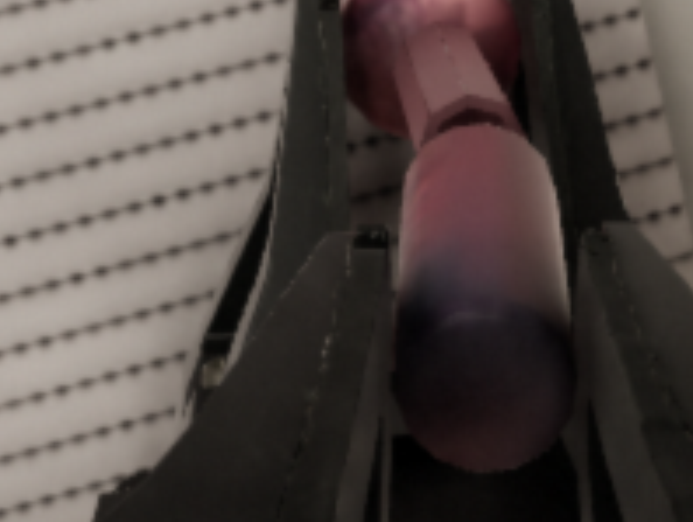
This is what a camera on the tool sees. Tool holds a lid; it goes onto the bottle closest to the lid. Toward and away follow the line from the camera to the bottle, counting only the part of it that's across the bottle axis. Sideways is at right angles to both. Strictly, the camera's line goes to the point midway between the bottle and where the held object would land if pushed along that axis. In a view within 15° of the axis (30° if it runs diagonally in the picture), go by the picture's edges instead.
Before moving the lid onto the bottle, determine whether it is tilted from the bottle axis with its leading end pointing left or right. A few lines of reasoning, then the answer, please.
Leading end at (478, 194)
30 mm back along its center line: (484, 365)
If it were straight, that would be at (543, 351)
The difference has a component of 59.4 px left
At about 12.7 px/mm, that's 59.4 / 12.7 = 4.7 mm
Its tail end leans asin(4.7 / 30) = 9° that way, so its leading end points right
Final answer: right
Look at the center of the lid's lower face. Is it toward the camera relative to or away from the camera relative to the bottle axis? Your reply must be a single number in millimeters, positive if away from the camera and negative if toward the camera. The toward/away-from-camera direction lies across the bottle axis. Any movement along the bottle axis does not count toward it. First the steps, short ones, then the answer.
Leading end at (478, 194), bottle at (473, 148)
Gap along the axis ≈ 6.3 mm
Pushed straight on, it lands at (468, 170)
Its miss has a component of 18.6 px away from the camera
Scale that way ≈ 8.5 px/mm
Offset = 18.6 / 8.5 = 2.2 mm
Final answer: 2.2
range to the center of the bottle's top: 12.9 cm
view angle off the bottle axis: 24 degrees
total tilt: 9 degrees
